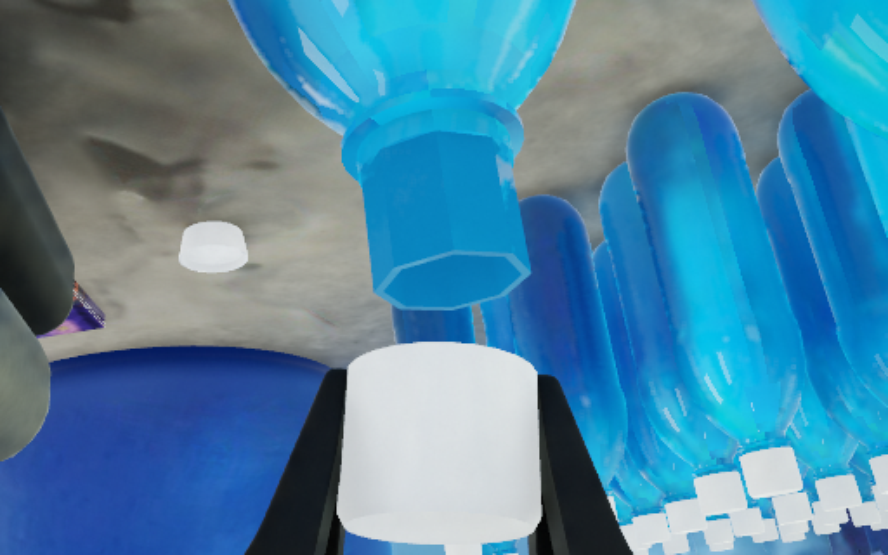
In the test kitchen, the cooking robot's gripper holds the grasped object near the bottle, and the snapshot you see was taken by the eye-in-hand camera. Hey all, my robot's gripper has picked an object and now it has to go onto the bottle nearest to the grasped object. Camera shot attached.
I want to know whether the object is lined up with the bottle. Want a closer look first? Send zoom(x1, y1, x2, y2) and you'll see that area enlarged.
zoom(250, 155, 650, 555)
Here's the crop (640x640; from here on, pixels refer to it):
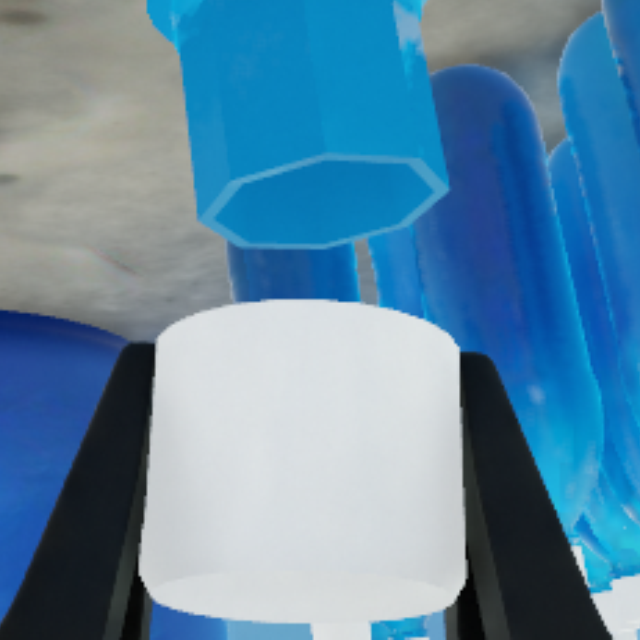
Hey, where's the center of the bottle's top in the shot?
[324, 205]
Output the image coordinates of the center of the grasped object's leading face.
[306, 356]
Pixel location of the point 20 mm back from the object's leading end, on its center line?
[303, 556]
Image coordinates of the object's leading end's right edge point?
[459, 355]
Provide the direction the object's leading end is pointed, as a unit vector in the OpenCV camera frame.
[0.02, -0.90, 0.44]
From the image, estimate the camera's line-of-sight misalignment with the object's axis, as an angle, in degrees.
71°
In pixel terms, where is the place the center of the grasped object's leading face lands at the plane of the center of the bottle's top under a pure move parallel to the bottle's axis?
[290, 233]
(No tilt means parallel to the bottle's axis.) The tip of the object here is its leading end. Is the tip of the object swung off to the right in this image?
Yes.
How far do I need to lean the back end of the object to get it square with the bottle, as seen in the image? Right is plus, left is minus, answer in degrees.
8°
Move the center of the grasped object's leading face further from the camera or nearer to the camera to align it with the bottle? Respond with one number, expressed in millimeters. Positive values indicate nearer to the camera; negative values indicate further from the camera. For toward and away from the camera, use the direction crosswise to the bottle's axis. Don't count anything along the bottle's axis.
6
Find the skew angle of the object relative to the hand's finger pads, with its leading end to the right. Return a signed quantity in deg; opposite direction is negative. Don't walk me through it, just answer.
0
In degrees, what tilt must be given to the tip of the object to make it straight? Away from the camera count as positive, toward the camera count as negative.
-4°
